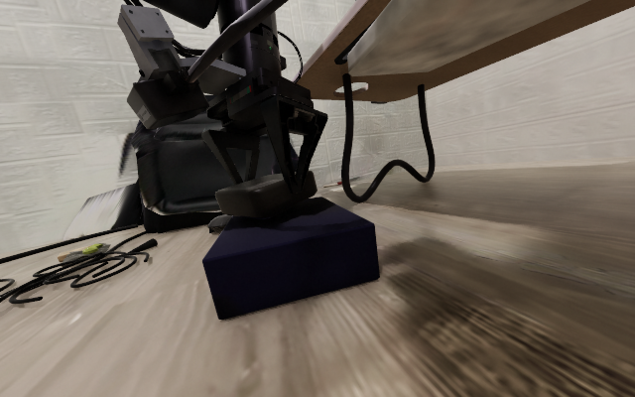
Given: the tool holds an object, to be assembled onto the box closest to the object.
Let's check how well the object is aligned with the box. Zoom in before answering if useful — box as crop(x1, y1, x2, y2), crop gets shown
crop(100, 37, 460, 397)
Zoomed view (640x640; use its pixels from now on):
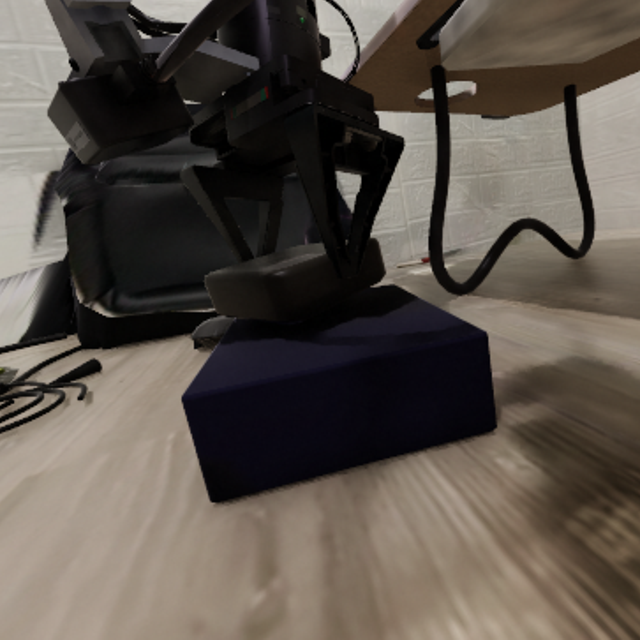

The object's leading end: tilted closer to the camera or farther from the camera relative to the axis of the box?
Farther

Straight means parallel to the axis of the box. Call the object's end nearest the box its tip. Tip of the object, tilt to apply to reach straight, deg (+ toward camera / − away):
4°

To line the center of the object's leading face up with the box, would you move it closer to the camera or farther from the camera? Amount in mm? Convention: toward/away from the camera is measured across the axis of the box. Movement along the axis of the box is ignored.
Can't tell exactly from this view: probably between 32.0 mm closer and 12.0 mm closer. I'd look again from closer, or from another side.

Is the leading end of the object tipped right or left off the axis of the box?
Right

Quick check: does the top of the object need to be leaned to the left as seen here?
No.
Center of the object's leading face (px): (304, 297)
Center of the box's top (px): (323, 316)
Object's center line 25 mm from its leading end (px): (293, 260)
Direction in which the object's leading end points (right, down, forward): [0.20, 0.94, 0.26]
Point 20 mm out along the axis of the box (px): (317, 285)
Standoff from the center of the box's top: 11.5 mm
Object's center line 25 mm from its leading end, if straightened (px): (296, 259)
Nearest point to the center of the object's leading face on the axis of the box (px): (320, 298)
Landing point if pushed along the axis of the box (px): (307, 314)
